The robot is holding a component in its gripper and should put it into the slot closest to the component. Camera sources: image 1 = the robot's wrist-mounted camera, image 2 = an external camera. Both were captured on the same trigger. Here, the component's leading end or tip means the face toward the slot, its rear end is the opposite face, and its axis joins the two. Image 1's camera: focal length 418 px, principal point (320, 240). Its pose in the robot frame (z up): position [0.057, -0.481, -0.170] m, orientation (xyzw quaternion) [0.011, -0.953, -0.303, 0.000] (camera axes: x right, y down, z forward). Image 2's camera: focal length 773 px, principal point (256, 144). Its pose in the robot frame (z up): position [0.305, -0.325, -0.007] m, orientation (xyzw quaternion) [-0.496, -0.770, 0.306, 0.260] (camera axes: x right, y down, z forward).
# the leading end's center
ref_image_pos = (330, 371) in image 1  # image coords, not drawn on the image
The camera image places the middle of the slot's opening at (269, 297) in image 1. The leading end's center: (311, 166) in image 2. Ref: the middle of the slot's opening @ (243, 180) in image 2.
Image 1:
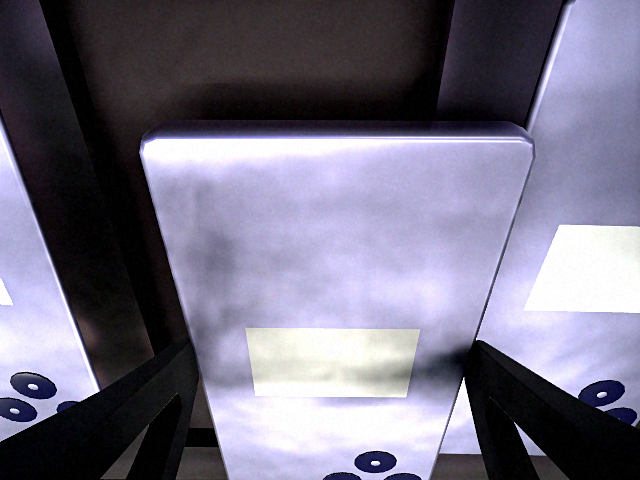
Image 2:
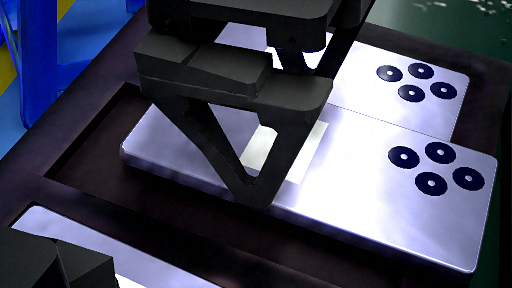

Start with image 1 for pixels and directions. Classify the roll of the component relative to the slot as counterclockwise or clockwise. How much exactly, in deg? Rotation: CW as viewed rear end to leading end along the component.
Counterclockwise, 1°

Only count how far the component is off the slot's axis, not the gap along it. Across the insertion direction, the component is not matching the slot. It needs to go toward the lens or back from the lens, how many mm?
Toward the lens, 25.1 mm.

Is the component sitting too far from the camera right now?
Yes

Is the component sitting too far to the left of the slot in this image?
No

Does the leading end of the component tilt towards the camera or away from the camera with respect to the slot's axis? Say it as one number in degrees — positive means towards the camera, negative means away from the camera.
1

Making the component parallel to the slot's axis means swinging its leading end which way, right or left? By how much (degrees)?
0°
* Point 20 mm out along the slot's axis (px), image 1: (260, 353)
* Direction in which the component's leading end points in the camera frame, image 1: [0.01, -0.59, 0.81]
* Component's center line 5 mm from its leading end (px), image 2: (313, 158)
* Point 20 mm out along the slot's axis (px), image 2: (247, 148)
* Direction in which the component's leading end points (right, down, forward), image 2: [-0.11, 0.72, 0.68]
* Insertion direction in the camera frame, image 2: [-0.10, 0.73, 0.68]
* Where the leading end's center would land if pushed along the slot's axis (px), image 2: (309, 174)
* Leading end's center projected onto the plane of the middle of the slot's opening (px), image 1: (330, 358)

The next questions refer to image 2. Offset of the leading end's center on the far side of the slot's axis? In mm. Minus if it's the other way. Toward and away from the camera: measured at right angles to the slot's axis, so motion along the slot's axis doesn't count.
11.3
